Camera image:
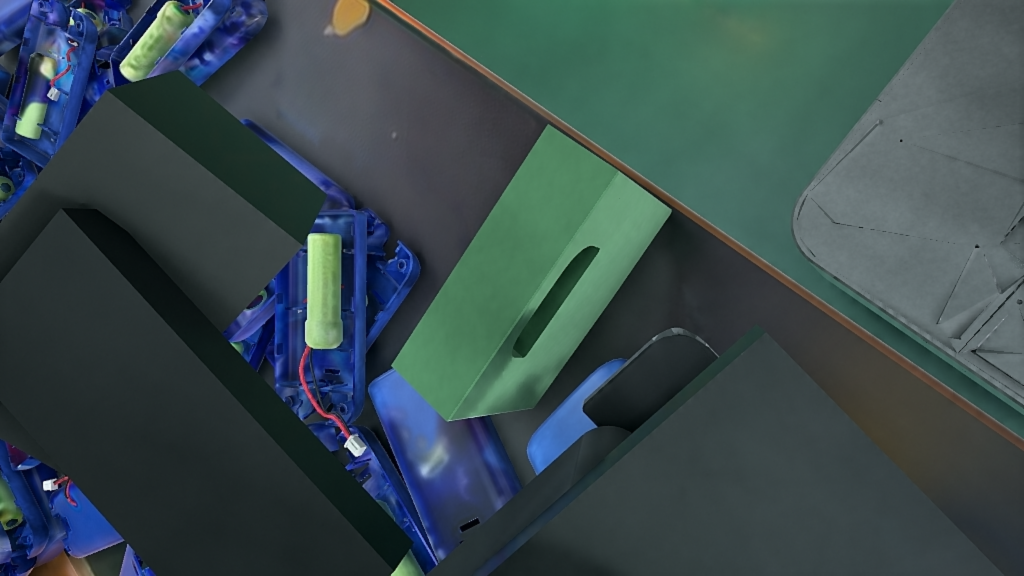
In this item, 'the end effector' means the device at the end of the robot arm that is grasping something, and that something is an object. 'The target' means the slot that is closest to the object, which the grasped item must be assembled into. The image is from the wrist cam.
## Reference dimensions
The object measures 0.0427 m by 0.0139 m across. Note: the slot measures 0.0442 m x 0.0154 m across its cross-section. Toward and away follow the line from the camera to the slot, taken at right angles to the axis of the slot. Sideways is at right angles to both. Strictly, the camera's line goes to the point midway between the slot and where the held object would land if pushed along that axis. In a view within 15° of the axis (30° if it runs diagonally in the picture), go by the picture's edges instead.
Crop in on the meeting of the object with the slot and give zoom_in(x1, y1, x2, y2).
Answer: zoom_in(280, 130, 690, 540)
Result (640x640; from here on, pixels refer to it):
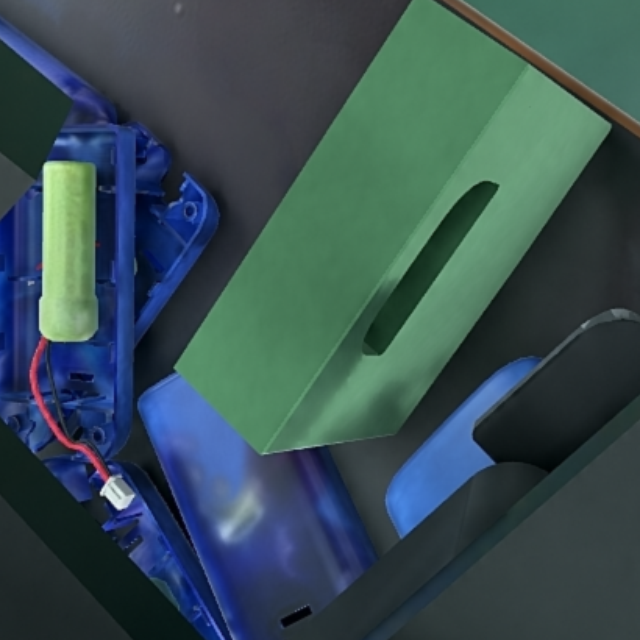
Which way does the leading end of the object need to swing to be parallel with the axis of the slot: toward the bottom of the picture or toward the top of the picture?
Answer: down
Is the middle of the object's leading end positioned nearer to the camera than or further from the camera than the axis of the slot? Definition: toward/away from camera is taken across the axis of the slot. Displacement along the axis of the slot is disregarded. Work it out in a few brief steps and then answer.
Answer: Leading end at (459, 428), slot at (425, 269)
Gap along the axis ≈ 27.9 mm
Pushed straight in, it lands at (356, 337)
Its miss has a component of 8.9 px nearer to the camera
Scale that way ≈ 1.86 px/mm
Offset = 8.9 / 1.86 = 4.8 mm
So: nearer
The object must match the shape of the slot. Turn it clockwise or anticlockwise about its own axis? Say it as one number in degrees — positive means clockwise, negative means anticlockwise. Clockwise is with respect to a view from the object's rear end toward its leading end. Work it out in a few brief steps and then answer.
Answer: Across its leading end, its midline runs from (387, 502) to (535, 351)
Matched to the slot, that would run from (390, 503) to (533, 350)
So it's rolled about 2° clockwise
So: -2
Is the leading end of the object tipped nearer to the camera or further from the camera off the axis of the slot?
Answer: further
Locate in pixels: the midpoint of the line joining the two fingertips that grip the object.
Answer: (546, 567)
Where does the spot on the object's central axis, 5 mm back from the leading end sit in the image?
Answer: (471, 448)
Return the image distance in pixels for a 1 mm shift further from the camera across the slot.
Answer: 1.8
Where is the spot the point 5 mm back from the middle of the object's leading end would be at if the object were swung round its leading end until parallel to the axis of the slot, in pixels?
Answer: (479, 446)
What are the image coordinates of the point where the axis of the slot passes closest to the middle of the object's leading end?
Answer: (530, 355)
